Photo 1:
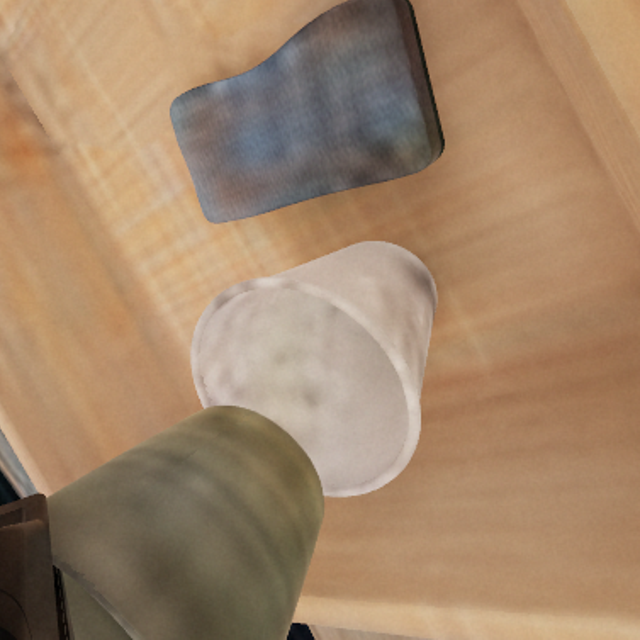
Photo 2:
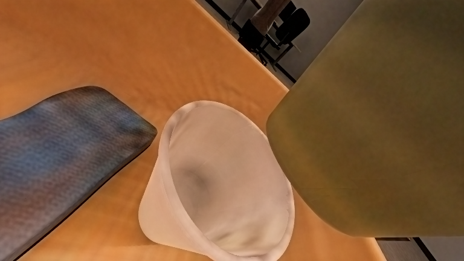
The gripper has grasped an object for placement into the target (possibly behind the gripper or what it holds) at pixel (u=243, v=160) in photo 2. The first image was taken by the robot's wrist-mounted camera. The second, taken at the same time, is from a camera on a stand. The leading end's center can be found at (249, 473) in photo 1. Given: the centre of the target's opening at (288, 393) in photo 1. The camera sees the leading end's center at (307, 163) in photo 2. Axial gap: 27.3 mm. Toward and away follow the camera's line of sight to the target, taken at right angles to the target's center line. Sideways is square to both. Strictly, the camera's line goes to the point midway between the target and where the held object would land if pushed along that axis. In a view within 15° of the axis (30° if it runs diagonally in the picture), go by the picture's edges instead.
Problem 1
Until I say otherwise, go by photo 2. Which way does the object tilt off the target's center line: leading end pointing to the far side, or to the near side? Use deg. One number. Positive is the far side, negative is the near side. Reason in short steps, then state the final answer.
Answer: If it were straight, the object would be seen about 72° from end-on
It's seen about 72° from end-on
Its tail end leans 72 - 72 = 0°
Answer: 0
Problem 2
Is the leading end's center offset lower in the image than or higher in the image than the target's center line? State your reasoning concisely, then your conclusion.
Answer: Leading end at (307, 163), target at (243, 160)
Gap along the axis ≈ 27.3 mm
Pushed straight in, it lands at (261, 185)
Its miss has a component of 30.1 px toward the bottom of the picture
Scale that way ≈ 1.91 px/mm
Offset = 30.1 / 1.91 = 15.8 mm
Answer: Lower
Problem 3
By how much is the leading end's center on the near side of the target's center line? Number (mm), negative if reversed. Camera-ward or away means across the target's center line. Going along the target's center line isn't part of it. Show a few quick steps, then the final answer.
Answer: Photo 2: leading end at (307, 163), target at (243, 160)
Photo 1: leading end at (249, 473), target at (288, 393)
Let g be the gap along the axis, d the offset away from photo 2's camera, and s the offset downward in photo 2
s ≈ 15.7 mm
In photo 2 it looks 22.8 mm out along the axis: 0.79 g + 0.6 d - 0.07 s = 22.8
In photo 1 it looks 7.9 mm across the axis (right is positive): 0.96 d + 0.28 s = 7.9
Solving: g = 27.5 mm, d = 3.7 mm
Answer: -3.7
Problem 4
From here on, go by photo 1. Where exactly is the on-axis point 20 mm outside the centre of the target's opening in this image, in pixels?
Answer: (261, 423)
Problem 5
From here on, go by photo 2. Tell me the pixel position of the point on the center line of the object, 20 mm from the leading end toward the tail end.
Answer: (355, 137)
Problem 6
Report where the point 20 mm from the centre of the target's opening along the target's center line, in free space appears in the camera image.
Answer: (271, 142)
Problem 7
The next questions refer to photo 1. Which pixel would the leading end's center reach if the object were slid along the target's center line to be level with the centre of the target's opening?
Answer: (286, 429)
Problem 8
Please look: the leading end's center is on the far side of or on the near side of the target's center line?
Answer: Far side
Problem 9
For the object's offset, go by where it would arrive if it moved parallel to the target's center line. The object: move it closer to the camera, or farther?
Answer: Closer
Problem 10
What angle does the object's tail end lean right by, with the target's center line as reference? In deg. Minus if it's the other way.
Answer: 0
